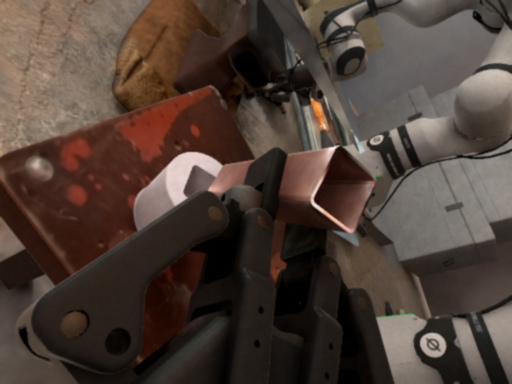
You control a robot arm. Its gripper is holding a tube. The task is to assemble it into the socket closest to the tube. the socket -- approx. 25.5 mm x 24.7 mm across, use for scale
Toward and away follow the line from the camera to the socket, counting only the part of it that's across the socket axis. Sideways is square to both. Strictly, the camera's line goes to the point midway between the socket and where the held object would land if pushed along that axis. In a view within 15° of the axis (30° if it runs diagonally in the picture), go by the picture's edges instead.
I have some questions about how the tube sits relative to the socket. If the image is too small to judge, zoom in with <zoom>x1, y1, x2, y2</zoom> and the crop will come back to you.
<zoom>160, 50, 350, 240</zoom>
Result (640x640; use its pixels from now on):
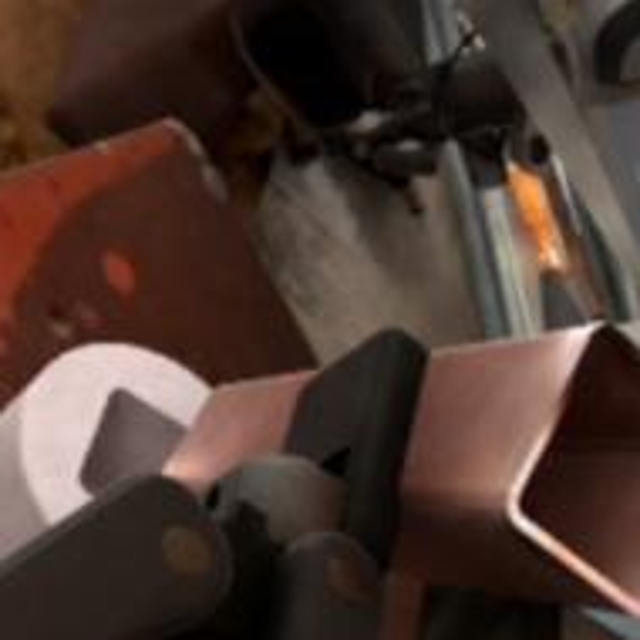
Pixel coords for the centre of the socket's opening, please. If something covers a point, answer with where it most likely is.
(150, 464)
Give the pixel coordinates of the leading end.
(234, 468)
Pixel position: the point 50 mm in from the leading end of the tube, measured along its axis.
(362, 469)
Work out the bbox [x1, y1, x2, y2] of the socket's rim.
[74, 382, 217, 549]
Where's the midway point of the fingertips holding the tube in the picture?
(440, 420)
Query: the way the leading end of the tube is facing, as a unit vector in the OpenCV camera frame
[-0.46, -0.01, 0.89]
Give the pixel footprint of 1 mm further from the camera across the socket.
4.0
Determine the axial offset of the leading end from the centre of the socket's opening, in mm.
9.0 mm
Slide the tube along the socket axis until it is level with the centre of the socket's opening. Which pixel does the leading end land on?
(209, 486)
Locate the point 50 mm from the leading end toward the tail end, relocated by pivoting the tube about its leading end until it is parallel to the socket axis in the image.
(409, 345)
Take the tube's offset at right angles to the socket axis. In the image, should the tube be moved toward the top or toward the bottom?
Top
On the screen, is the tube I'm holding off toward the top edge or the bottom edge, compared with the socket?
bottom
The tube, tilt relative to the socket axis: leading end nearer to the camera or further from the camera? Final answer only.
Further
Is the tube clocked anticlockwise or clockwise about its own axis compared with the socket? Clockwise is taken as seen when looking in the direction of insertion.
Clockwise
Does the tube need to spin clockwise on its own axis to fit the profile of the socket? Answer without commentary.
No
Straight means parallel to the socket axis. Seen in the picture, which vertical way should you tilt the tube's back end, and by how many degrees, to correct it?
Up, 12°
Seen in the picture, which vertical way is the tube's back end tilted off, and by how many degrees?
Down, 12°
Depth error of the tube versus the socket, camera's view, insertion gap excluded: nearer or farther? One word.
farther
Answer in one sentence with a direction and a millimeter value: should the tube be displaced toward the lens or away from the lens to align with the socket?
It should be displaced 8.8 mm toward the lens.
